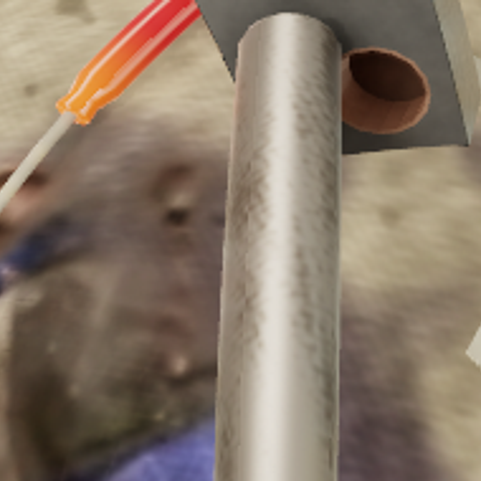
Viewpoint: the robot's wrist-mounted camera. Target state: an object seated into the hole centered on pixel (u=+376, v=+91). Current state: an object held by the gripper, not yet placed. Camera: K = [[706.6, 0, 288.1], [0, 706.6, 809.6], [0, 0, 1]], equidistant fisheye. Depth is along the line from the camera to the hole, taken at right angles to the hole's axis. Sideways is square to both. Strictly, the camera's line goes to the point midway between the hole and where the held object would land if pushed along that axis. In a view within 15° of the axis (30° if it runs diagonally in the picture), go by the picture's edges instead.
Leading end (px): (290, 42)
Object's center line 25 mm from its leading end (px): (287, 113)
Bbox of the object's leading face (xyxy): [242, 12, 338, 69]
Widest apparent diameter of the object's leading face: 96 px
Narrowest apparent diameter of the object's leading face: 57 px
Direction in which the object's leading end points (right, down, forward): [0.02, -0.96, -0.26]
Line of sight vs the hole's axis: 21°
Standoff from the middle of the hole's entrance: 6 mm
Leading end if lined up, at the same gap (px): (372, 98)
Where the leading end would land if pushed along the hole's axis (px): (296, 36)

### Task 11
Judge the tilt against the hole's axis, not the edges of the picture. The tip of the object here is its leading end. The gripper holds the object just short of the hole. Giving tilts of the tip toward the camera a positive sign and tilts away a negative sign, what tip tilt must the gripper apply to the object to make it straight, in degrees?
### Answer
-18°

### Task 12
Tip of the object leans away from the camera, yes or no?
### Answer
No

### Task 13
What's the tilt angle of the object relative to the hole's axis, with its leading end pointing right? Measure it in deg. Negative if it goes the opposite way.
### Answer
-24

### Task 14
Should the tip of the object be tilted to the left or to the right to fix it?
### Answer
The tip should be tilted to the right.

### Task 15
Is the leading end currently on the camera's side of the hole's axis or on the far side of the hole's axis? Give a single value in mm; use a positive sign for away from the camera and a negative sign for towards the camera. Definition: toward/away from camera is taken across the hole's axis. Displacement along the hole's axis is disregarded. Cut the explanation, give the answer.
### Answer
-1
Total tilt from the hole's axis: 30°
